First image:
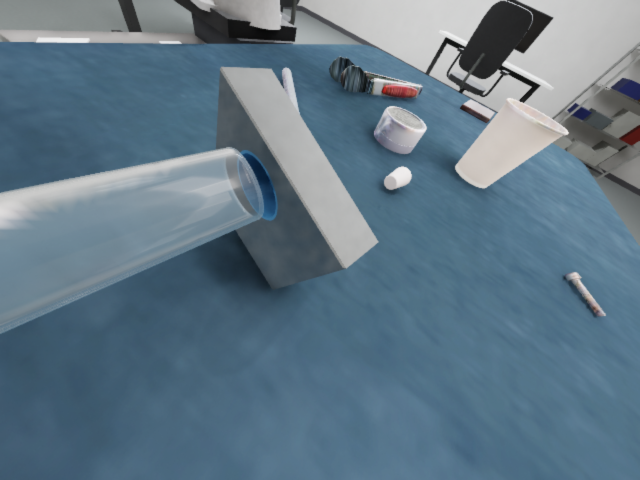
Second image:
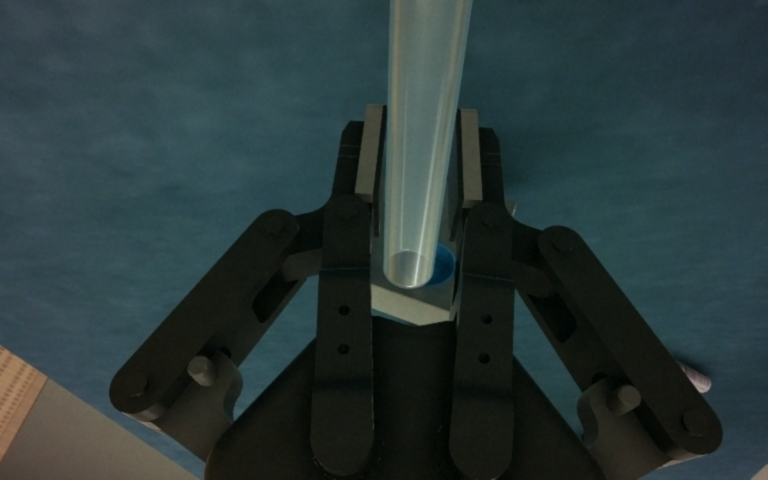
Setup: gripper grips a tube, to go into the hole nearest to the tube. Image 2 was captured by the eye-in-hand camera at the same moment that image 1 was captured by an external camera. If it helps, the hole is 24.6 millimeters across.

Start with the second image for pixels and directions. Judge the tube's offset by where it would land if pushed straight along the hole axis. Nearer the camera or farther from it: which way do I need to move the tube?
Farther from it.

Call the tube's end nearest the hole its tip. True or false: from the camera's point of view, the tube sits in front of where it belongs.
True

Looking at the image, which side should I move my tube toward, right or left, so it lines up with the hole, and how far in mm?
Right, 8 mm

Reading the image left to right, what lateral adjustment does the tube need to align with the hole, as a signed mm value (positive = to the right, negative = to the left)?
+8 mm
